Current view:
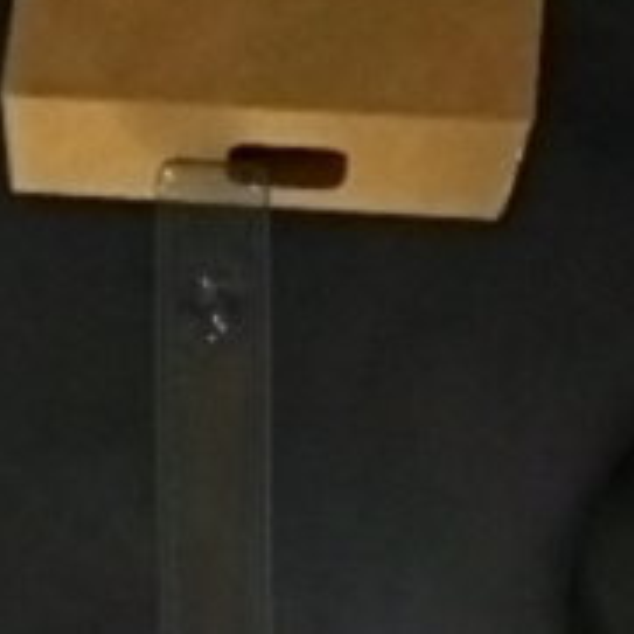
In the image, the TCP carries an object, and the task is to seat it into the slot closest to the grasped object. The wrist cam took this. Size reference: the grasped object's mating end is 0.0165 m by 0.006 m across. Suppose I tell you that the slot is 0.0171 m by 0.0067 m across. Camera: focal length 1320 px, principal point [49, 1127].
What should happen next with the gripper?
Tilt the object's tail end 7 deg to the left and 3 deg toward the viewer, pivoting on its leading end. Twist it 7 deg anticlockwise, as seen from its tail end. Shift the object 10 mm to the right. Then guide it straight in.
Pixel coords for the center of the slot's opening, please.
[286, 167]
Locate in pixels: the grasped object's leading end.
[212, 170]
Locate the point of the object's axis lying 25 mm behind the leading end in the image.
[216, 337]
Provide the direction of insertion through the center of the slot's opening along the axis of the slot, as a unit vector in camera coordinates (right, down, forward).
[0.12, -0.98, 0.14]
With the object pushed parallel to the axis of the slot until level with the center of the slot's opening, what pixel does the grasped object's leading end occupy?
[213, 161]
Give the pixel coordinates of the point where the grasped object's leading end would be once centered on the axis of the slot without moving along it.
[285, 177]
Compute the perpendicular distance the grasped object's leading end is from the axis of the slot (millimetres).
10 mm
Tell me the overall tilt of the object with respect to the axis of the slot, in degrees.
8 deg
